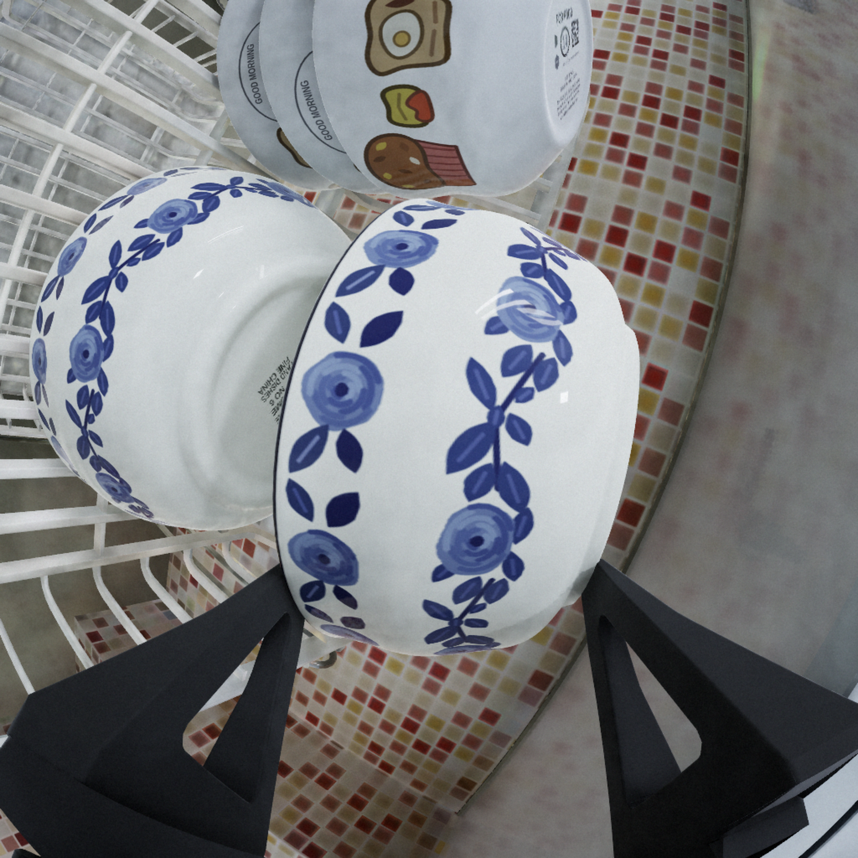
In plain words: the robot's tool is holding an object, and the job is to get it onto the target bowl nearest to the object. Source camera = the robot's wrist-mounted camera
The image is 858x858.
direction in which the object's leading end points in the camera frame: [-0.93, -0.21, 0.30]
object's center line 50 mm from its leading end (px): (551, 456)
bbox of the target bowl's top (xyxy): [191, 259, 377, 508]
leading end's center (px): (412, 425)
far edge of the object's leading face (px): (457, 448)
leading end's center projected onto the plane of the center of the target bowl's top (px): (340, 394)
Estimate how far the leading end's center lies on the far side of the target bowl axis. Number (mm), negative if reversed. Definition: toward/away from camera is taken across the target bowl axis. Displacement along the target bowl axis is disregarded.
+23.4
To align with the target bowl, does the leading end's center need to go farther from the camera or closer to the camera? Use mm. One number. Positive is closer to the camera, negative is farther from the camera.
+23.4
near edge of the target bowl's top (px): (204, 352)
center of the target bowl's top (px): (301, 392)
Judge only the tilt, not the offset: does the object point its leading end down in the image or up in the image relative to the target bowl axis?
down
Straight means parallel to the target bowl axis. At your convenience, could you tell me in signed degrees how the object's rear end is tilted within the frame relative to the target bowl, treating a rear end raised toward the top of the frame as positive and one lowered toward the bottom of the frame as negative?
+10°
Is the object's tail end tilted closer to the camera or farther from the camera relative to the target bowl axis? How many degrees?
farther, 3°
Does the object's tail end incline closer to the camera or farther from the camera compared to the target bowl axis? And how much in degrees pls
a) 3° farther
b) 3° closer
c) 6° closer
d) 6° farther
a
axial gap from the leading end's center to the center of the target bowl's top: 33.0 mm
